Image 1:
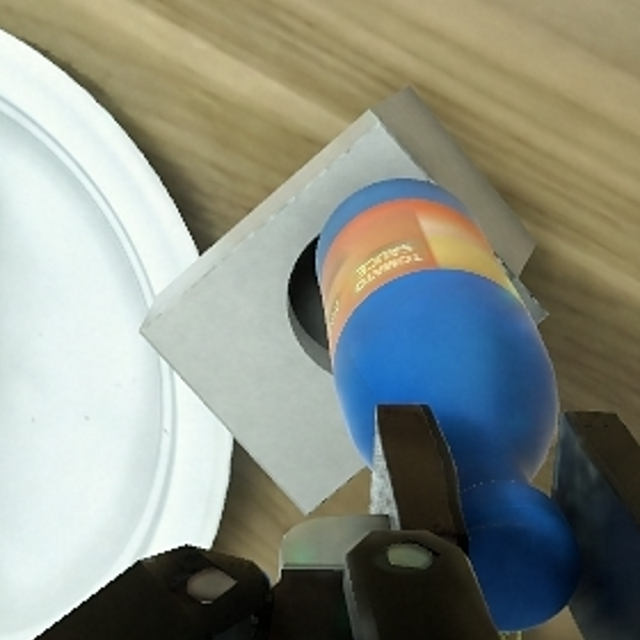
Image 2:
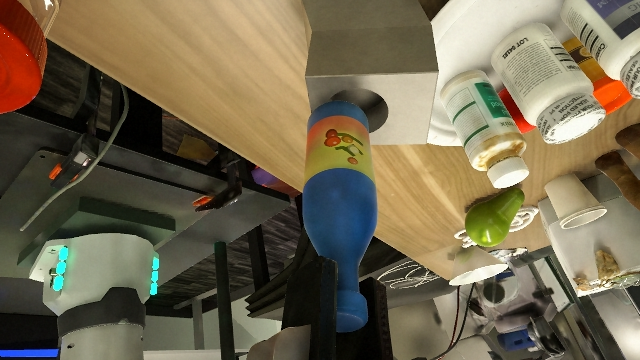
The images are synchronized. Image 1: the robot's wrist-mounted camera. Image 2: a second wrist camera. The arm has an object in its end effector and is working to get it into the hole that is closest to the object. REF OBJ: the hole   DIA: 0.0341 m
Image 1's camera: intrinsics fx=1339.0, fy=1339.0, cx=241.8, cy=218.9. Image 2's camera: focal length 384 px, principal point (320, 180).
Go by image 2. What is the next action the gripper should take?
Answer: Tilt the object's rear end 4° to the left and 9° further from the camera, pivoting on its leading end. Shift the object 10 mm to the right and 5 mm nearer to the camera. Then slide it straight in.
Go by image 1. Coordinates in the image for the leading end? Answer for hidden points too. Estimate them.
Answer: (400, 257)
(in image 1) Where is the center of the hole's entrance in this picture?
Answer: (372, 301)
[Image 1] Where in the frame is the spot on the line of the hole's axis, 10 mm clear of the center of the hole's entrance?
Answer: (375, 311)
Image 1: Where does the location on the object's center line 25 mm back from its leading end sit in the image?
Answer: (417, 306)
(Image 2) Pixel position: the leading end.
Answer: (337, 125)
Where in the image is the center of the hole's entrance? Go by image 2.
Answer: (356, 113)
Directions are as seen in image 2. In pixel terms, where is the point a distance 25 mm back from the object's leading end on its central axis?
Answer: (338, 156)
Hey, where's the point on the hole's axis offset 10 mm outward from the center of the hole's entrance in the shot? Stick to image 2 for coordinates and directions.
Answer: (355, 126)
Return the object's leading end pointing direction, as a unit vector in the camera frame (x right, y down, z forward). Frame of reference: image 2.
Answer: [0.02, -0.70, 0.71]
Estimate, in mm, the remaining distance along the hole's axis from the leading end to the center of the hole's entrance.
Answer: 5 mm
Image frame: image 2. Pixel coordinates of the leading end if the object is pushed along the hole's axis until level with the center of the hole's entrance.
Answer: (338, 118)
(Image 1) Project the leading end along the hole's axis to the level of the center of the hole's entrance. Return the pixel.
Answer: (398, 253)
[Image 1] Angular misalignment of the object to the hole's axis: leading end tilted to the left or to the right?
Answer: left
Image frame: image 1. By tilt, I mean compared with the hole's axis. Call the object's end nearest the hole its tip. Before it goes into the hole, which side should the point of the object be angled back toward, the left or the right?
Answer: It should be angled back toward the right.
